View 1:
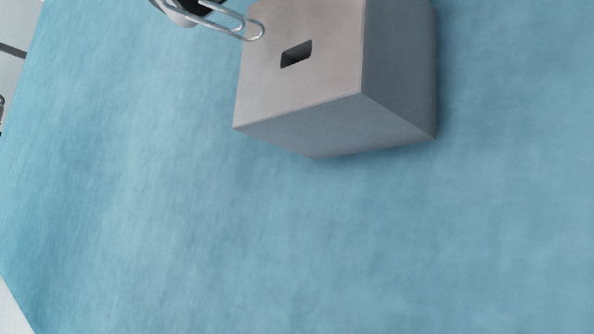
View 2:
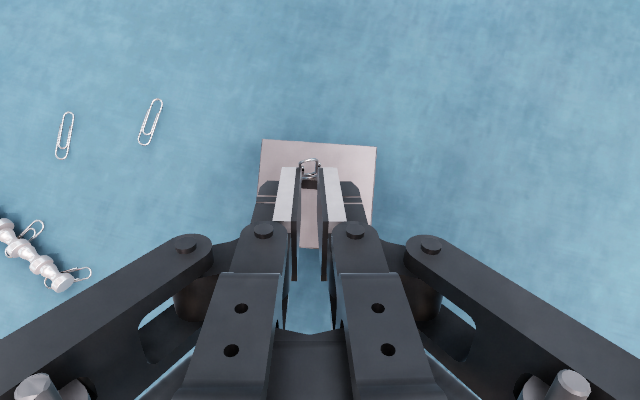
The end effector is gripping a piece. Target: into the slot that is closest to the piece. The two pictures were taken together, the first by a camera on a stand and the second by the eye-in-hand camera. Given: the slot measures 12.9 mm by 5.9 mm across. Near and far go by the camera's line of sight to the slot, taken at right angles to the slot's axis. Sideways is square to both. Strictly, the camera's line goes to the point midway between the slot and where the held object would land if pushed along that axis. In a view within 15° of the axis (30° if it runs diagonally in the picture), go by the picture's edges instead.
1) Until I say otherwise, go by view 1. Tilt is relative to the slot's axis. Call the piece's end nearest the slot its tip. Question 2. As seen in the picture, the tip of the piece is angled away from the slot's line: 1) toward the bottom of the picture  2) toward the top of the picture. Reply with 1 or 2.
2
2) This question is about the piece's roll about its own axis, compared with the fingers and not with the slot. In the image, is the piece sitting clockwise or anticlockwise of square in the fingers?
anticlockwise
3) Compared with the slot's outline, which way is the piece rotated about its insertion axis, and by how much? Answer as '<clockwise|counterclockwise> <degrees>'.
counterclockwise 15
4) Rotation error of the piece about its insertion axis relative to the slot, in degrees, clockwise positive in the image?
-15
